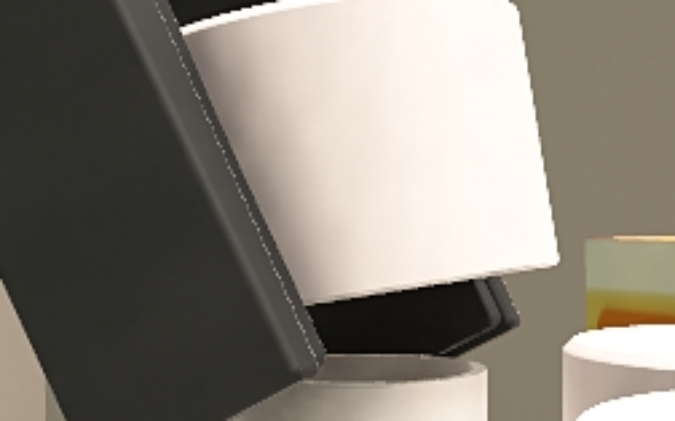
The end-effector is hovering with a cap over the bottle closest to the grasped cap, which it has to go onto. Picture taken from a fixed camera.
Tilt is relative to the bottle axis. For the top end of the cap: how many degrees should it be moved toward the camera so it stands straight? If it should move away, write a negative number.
+4°
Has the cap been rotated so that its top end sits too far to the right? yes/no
no
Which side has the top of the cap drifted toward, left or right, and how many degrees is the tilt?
Left, 9°
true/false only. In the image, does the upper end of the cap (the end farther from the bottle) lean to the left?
true
